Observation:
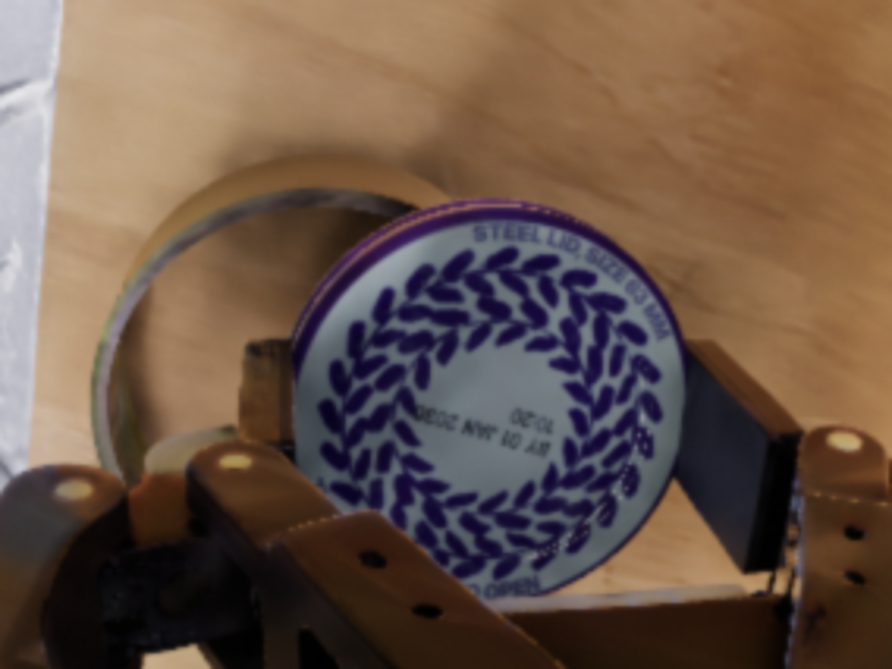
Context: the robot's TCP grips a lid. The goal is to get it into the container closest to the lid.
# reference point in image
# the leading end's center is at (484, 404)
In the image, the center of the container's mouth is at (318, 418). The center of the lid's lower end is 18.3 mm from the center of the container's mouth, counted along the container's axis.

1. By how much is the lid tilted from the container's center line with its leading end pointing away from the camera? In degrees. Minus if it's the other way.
4
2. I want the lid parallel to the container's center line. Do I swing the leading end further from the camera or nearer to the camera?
Nearer
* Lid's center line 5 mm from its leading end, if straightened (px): (488, 416)
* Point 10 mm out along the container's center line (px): (318, 442)
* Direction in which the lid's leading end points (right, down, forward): [-0.02, -0.24, 0.97]
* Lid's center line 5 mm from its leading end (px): (490, 414)
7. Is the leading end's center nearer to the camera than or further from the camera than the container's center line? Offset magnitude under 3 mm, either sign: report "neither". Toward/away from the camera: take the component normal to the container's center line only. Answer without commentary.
Nearer
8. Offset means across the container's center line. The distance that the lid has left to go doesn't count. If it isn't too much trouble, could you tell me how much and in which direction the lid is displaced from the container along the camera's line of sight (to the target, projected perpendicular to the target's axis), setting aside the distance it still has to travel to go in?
5.6 mm toward the camera
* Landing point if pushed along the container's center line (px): (469, 363)
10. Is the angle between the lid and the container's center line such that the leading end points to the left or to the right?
Left
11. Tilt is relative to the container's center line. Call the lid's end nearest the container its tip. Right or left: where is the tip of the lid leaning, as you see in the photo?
left
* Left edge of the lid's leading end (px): (280, 443)
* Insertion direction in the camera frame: [0.02, -0.32, 0.95]
